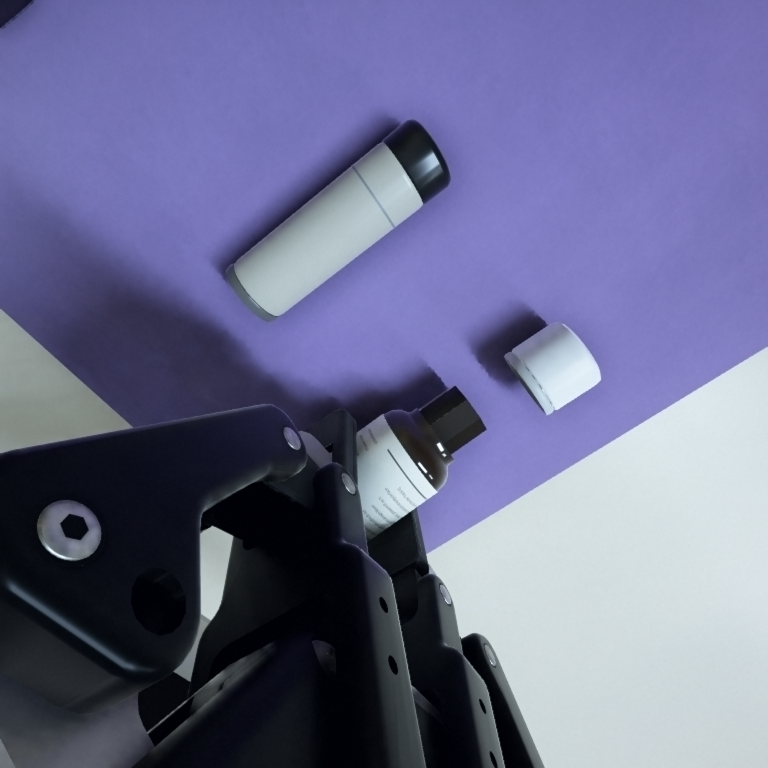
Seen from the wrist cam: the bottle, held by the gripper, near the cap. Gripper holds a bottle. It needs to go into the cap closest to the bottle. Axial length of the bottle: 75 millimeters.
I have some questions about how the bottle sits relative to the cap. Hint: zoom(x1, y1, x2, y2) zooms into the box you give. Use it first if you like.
zoom(310, 200, 640, 530)
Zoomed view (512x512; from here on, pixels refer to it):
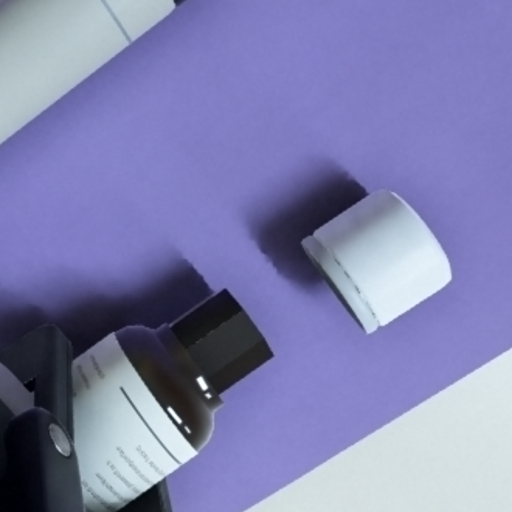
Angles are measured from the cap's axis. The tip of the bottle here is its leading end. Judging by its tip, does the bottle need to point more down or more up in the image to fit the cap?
down
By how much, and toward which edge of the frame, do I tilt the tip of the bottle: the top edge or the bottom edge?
2° toward the bottom edge
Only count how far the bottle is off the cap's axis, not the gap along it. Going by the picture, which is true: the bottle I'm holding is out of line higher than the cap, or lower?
higher
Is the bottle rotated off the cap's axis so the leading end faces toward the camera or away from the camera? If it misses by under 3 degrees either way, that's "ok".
Away
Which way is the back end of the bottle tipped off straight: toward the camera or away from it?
The back end is tipped toward the camera.
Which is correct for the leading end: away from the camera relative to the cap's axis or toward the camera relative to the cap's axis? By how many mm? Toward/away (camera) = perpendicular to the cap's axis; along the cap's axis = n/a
Can't tell exactly from this view: probably between 9.0 mm toward and 12.0 mm away. I'd look again from closer, or from another side.
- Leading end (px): (247, 320)
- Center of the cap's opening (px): (333, 287)
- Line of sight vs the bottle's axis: 84 degrees
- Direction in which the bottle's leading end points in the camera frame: [0.81, -0.58, -0.03]
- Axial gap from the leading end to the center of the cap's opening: 16.7 mm
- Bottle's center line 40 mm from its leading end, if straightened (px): (81, 430)
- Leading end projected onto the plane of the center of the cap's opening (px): (322, 270)
